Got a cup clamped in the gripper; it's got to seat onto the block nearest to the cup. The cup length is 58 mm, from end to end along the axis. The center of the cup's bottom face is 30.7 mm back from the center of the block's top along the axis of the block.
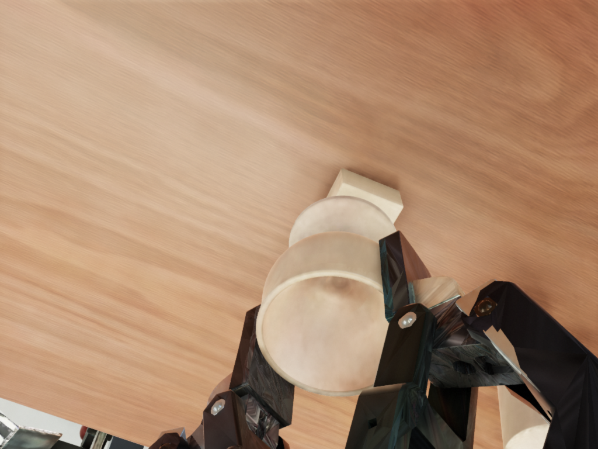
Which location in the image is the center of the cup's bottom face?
[343, 243]

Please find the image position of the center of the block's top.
[359, 221]

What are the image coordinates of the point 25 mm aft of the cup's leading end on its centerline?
[339, 278]

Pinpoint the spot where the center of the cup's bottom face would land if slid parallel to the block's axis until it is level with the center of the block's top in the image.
[341, 203]

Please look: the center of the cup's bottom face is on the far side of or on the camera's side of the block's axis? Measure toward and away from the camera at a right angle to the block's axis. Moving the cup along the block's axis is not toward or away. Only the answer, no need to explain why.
Camera's side

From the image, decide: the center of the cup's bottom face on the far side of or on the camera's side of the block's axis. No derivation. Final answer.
Camera's side

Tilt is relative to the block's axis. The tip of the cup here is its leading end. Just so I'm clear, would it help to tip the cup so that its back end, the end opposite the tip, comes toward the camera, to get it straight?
No

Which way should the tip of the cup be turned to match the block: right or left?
Left

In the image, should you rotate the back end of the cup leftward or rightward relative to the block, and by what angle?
Rightward, 5°
